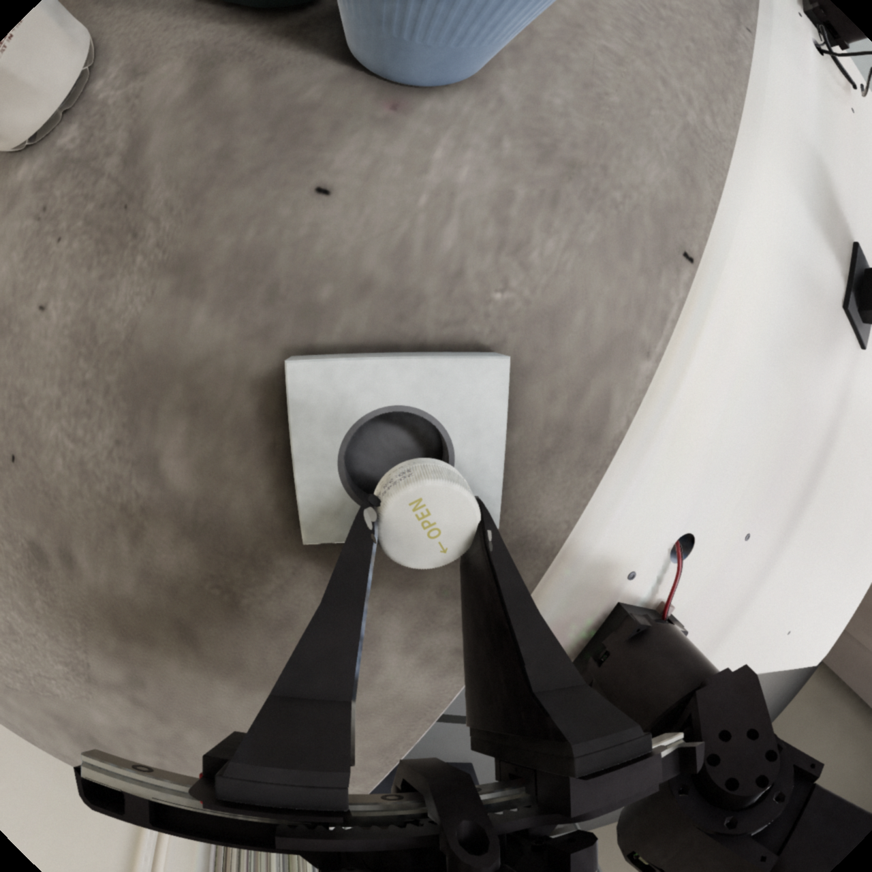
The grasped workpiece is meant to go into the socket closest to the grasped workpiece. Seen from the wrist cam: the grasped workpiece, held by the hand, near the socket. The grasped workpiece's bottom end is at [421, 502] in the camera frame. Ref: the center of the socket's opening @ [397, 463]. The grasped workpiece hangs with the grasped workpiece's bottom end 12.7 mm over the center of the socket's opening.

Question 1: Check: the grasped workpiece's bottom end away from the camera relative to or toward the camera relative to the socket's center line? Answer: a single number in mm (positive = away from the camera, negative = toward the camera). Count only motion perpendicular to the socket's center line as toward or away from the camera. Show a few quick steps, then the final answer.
Leading end at [421, 502], socket at [397, 463]
Gap along the axis ≈ 12.7 mm
Pushed straight in, it lands at [414, 486]
Its miss has a component of 27.1 px away from the camera
Scale that way ≈ 2.78 px/mm
Offset = 27.1 / 2.78 = 9.7 mm
So: 9.7
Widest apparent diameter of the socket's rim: 106 px
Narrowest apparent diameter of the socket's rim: 98 px
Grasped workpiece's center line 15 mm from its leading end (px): [429, 528]
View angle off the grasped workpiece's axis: 30°
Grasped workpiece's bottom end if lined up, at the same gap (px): [402, 478]
